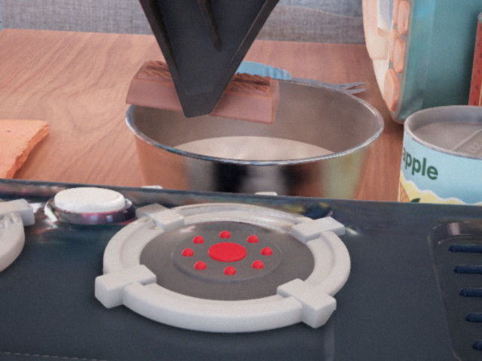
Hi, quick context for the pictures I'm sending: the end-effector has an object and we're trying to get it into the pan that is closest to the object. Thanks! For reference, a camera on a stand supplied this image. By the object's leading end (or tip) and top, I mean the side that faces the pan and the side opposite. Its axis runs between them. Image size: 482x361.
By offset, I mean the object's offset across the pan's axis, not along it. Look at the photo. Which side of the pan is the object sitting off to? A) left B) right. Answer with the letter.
A
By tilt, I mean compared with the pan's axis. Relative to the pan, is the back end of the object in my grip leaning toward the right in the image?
Yes
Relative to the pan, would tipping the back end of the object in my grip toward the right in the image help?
No
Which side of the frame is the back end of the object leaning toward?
Right
